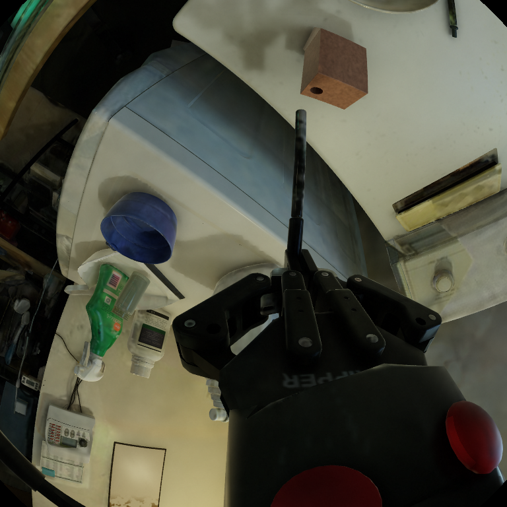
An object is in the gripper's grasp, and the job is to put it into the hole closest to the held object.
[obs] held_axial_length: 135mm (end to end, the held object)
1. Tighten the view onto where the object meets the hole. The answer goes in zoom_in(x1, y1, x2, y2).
zoom_in(250, 50, 370, 170)
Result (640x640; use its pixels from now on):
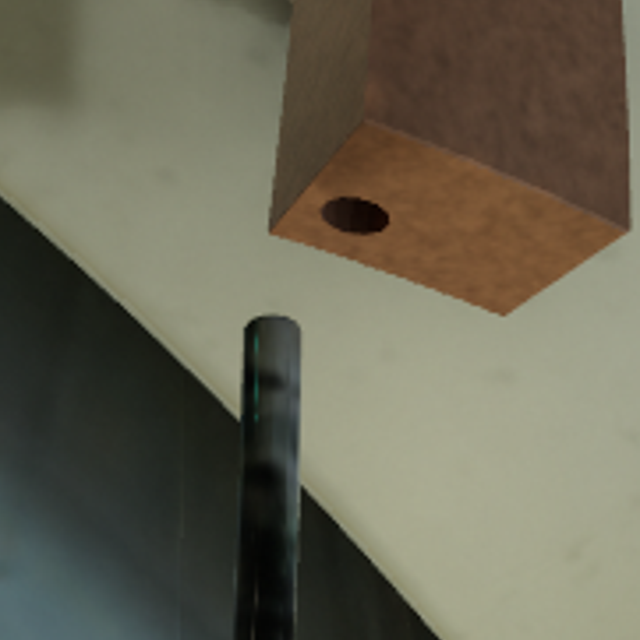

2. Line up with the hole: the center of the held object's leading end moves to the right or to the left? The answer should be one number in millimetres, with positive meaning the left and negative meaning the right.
-10

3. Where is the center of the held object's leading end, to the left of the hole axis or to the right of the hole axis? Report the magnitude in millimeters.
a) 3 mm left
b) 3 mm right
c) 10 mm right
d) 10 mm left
d

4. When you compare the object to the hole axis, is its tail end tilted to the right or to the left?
Right

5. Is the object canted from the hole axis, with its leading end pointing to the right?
No

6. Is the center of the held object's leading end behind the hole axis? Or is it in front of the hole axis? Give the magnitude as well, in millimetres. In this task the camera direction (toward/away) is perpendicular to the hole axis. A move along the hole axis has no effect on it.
In front, 11 mm

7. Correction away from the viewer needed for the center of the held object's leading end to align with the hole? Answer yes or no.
Yes

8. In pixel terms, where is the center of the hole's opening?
[354, 216]

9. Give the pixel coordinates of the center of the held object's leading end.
[272, 323]

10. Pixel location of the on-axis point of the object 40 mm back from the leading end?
[267, 577]

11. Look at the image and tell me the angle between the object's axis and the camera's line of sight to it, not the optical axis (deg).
61.1°

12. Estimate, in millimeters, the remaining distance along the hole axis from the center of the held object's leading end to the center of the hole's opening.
29 mm

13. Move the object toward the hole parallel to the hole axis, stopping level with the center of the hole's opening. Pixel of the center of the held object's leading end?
[290, 170]

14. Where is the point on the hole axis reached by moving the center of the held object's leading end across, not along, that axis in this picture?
[340, 366]

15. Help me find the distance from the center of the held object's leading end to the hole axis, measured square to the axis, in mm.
15 mm
